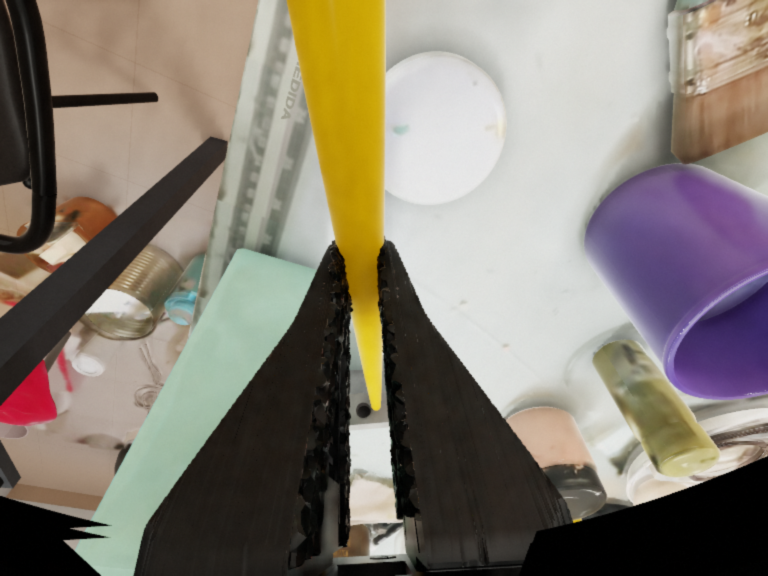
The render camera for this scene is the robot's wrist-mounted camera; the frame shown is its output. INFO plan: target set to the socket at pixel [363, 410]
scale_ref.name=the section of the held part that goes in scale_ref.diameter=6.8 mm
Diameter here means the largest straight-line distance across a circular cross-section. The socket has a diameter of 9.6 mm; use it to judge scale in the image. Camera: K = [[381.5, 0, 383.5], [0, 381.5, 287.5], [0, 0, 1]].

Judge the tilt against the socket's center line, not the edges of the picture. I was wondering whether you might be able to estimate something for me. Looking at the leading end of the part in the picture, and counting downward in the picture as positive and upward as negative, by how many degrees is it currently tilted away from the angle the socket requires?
+6°
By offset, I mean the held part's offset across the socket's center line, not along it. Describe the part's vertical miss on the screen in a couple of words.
Too far up
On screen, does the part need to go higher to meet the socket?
No
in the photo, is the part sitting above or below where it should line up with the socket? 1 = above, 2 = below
1
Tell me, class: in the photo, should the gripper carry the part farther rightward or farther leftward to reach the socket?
It should carry it farther leftward.
